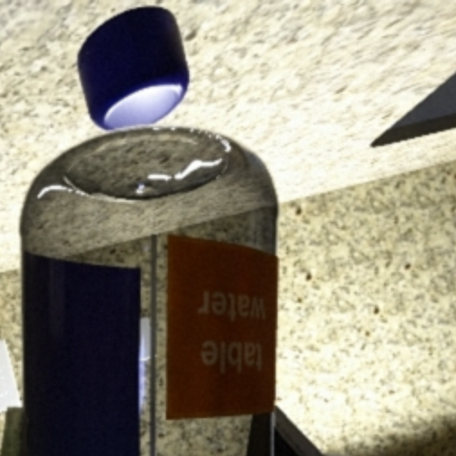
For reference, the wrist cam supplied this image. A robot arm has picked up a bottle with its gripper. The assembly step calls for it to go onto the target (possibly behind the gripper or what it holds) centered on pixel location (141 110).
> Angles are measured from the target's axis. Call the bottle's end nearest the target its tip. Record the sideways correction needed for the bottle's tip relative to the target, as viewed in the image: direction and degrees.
Left, 14°

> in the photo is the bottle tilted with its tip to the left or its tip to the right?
right

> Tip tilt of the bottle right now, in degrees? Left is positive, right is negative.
-14°

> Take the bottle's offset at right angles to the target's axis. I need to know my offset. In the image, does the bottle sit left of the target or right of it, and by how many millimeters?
Left of it, 3 mm

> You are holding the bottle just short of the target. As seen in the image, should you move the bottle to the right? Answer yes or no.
Yes

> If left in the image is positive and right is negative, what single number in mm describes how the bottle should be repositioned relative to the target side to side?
-3 mm

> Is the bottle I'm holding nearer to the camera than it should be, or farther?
It's nearer than it should be.
